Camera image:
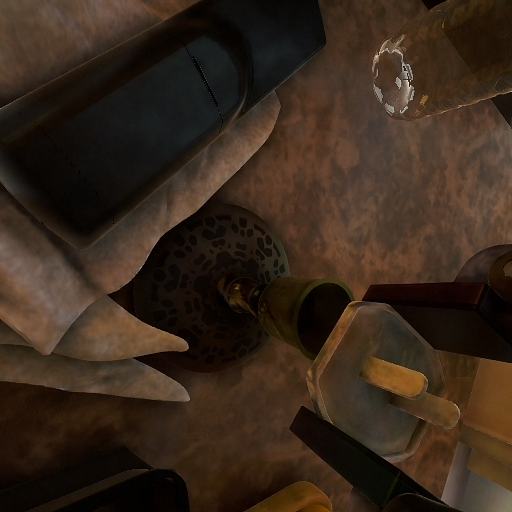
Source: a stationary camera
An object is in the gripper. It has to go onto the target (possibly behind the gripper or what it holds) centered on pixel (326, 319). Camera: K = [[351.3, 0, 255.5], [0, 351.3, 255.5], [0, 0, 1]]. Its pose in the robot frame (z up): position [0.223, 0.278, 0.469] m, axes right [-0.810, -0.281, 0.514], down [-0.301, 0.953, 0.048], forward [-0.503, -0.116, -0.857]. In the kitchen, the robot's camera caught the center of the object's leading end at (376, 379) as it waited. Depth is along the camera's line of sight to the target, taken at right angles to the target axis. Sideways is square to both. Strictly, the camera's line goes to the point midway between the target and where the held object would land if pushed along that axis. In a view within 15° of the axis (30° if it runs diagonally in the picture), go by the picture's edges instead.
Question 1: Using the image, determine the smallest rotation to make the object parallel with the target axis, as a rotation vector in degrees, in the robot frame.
[-3, -7, 0]
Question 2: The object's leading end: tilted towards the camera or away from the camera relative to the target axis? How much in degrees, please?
Away, 8°
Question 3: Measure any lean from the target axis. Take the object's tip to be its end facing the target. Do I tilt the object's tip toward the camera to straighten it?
Yes.
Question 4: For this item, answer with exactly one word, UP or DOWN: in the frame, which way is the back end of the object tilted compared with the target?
UP
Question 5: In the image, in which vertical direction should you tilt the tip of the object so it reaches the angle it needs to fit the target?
Up
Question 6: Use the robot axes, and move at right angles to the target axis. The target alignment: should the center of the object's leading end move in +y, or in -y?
-y
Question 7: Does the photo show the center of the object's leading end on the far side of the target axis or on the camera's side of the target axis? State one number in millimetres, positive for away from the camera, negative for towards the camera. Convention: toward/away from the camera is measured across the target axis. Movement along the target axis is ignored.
-6
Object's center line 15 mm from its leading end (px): (425, 398)
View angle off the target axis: 44°
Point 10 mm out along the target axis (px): (347, 325)
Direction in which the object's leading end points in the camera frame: [-0.42, 0.04, 0.91]
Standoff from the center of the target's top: 30 mm
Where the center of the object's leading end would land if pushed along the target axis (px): (304, 348)
